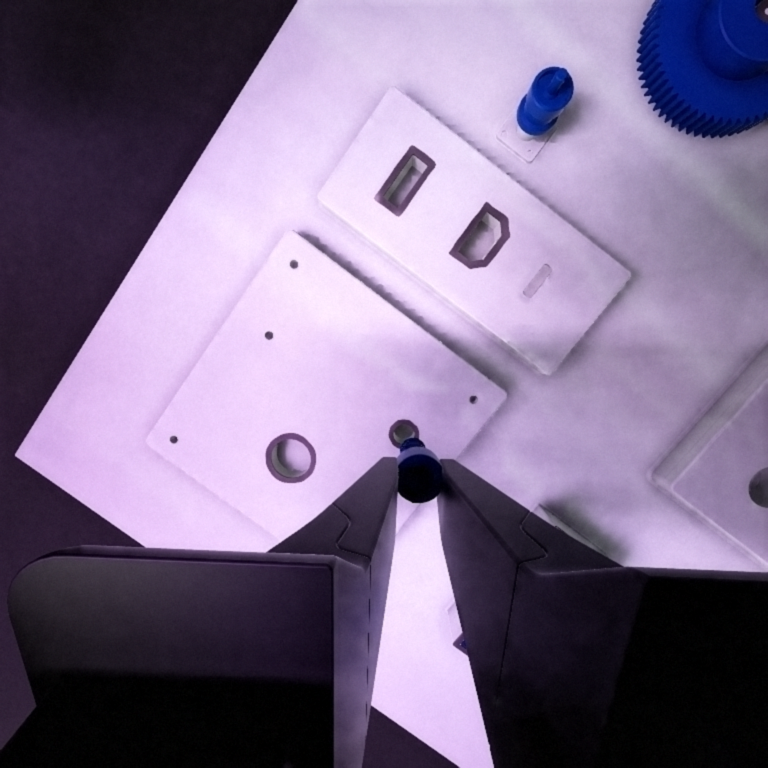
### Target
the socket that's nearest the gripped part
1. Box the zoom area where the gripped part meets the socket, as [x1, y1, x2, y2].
[350, 370, 470, 490]
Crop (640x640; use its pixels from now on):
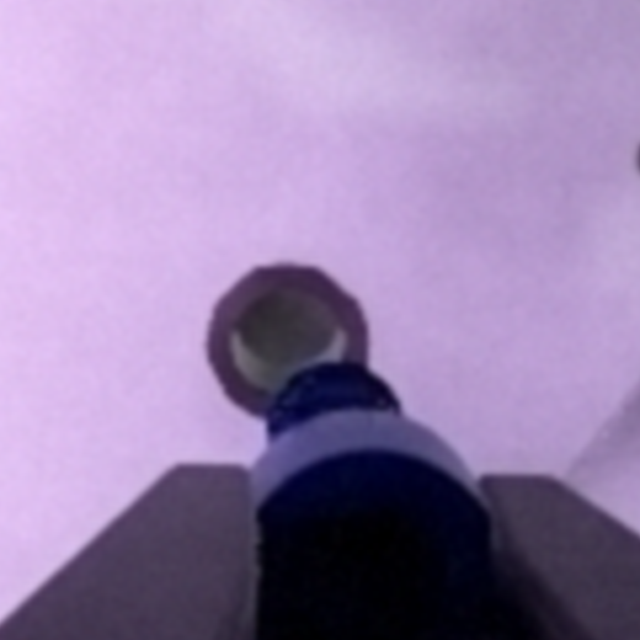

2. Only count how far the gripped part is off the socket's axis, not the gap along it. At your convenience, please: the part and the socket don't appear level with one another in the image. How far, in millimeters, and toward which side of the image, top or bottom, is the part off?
Toward the top, 4.1 mm

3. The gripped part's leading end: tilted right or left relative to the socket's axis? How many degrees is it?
2° left

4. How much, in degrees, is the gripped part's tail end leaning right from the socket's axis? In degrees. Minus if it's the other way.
2

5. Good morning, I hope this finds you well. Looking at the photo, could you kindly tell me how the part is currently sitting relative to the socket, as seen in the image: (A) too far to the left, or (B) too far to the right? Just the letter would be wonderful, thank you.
B

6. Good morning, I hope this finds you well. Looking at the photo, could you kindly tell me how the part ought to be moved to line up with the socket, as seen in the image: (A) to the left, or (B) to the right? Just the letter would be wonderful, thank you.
A

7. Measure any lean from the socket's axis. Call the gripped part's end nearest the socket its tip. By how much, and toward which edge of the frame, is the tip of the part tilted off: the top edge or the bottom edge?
2° toward the bottom edge

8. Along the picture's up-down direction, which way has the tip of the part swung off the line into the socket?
Downward

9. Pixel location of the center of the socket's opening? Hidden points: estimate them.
[288, 345]

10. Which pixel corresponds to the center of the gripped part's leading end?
[334, 425]

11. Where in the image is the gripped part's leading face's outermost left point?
[265, 424]

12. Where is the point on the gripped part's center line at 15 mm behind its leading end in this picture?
[351, 499]

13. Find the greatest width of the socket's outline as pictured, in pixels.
113

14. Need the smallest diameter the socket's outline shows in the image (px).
110

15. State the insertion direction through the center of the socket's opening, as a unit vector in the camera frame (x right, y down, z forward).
[0.04, -0.13, 0.99]

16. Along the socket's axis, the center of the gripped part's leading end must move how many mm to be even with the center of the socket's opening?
Unclear from nearly end-on: probably 30 to 48 mm. A look from the side would settle it.

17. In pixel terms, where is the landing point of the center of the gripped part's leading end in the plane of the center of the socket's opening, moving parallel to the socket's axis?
[319, 294]
